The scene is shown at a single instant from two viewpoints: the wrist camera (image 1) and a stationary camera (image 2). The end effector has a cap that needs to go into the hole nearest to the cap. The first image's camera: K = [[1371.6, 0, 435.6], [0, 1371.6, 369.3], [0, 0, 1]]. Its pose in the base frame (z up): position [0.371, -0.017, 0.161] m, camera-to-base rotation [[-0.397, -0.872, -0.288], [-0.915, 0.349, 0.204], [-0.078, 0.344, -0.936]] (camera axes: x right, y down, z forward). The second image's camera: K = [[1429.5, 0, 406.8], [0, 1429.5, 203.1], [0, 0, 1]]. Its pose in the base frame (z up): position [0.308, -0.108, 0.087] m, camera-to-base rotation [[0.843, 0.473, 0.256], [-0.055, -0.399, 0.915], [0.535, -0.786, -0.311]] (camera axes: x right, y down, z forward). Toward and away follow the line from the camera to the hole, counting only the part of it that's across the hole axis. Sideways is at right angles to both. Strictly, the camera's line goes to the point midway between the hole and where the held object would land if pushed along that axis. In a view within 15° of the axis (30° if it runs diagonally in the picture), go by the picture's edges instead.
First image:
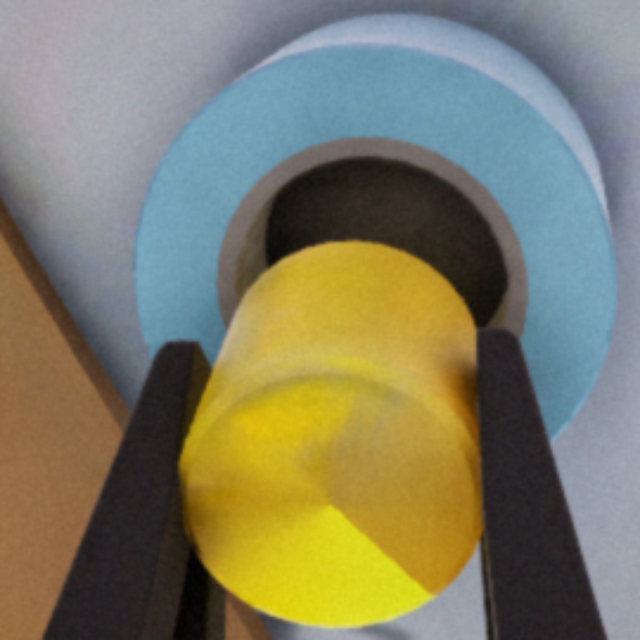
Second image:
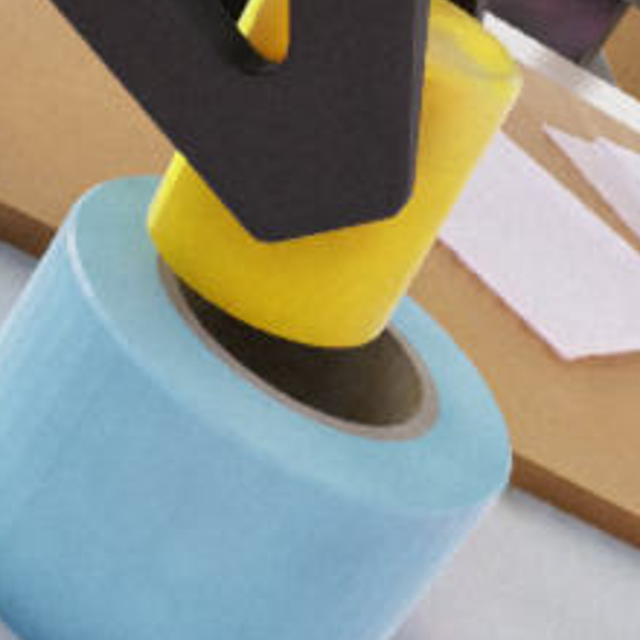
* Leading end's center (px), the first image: [354, 361]
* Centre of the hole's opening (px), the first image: [371, 292]
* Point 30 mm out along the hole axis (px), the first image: [326, 400]
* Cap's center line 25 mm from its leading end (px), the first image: [334, 480]
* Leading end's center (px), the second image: [269, 263]
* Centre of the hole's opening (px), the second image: [302, 327]
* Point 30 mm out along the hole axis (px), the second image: [471, 77]
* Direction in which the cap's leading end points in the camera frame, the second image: [-0.46, 0.81, 0.36]
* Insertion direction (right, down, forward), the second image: [-0.53, 0.79, 0.31]
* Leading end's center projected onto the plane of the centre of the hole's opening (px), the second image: [256, 283]
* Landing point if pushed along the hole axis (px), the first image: [357, 353]

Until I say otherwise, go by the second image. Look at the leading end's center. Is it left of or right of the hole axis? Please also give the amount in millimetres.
Left, 6.2 mm

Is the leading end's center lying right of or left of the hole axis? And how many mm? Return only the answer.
Left, 6.2 mm

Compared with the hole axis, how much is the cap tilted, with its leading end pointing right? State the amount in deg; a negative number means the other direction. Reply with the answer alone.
5

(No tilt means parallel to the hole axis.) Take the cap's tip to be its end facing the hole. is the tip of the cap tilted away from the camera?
yes

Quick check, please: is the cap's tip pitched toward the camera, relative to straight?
No

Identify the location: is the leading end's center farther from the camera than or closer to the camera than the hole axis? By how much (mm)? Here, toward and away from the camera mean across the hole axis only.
Farther, 2.6 mm

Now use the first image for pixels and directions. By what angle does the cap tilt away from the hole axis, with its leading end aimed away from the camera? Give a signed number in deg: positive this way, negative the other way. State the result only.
-2

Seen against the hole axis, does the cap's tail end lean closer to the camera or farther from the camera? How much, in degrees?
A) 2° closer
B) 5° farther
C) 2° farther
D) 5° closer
C
